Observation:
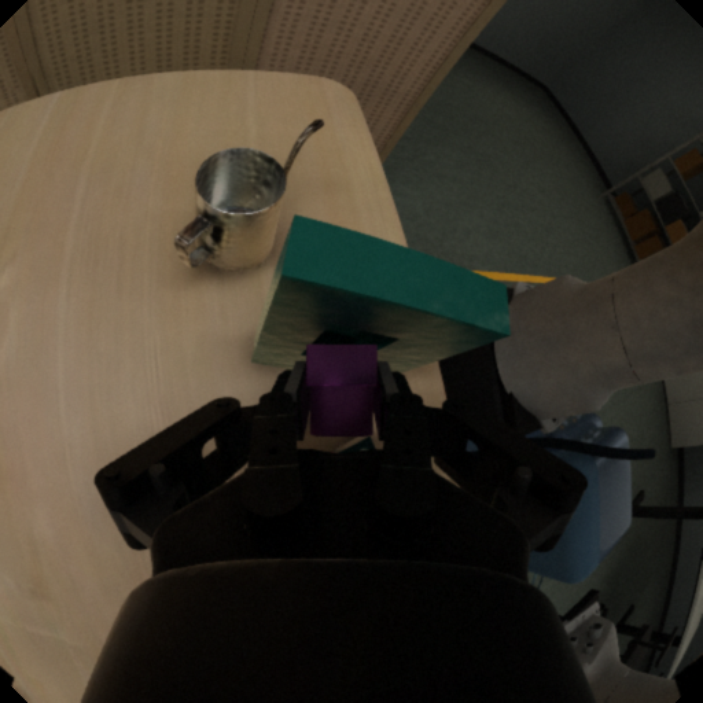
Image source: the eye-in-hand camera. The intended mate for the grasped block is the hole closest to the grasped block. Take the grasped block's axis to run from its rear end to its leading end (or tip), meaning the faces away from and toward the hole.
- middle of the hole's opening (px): (343, 348)
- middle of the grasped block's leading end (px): (341, 355)
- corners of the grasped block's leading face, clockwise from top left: (306, 344), (377, 344), (366, 364), (317, 363)
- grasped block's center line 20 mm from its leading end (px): (341, 394)
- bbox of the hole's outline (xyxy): [300, 324, 400, 364]
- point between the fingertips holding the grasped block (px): (341, 385)
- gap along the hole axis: 7.7 mm
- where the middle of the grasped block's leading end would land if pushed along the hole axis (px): (343, 341)
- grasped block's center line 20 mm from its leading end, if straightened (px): (338, 393)
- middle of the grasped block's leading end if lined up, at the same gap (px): (341, 361)
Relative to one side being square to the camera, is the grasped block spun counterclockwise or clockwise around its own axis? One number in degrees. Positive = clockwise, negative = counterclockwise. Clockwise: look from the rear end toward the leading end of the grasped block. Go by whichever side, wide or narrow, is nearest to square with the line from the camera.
0
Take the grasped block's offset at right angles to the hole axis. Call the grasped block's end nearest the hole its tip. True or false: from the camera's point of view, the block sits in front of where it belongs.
True
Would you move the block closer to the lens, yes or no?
No
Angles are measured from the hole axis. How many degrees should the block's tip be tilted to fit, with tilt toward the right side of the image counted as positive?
6°
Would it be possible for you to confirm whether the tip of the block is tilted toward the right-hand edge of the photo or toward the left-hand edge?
It is tilted toward the left-hand edge.
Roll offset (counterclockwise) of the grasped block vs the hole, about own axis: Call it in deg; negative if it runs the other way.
+19
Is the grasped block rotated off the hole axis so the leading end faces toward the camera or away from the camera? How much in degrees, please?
5° toward
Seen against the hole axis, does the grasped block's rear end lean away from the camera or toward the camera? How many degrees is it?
5° away
